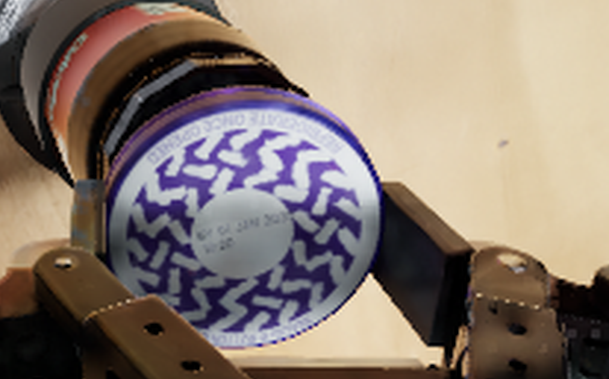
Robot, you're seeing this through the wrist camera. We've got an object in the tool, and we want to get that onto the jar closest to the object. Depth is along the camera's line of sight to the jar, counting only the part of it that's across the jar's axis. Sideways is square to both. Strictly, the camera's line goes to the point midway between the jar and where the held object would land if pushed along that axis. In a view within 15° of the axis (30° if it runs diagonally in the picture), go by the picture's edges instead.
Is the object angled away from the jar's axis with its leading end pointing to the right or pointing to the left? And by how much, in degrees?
11 deg right

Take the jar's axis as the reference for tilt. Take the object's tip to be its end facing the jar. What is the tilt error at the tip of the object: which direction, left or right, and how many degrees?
Right, 11°

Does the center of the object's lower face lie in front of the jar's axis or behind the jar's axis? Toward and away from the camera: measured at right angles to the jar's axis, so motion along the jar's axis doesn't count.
Behind

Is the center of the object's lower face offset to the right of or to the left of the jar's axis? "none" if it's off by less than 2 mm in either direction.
Left

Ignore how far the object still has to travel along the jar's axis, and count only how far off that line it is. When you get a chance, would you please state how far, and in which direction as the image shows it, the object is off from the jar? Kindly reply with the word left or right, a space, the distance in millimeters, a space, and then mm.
left 4 mm

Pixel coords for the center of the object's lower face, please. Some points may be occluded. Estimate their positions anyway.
(235, 218)

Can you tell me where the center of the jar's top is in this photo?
(221, 177)

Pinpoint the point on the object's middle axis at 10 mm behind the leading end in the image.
(243, 238)

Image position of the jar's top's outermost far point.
(286, 248)

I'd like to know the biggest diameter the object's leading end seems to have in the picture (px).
281

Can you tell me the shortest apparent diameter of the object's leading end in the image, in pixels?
241

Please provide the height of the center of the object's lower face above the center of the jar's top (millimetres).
13

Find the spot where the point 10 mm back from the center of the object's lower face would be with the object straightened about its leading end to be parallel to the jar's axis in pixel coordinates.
(251, 236)

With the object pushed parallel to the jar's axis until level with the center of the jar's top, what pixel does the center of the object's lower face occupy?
(217, 198)

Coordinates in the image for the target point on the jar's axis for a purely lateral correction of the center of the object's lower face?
(239, 196)
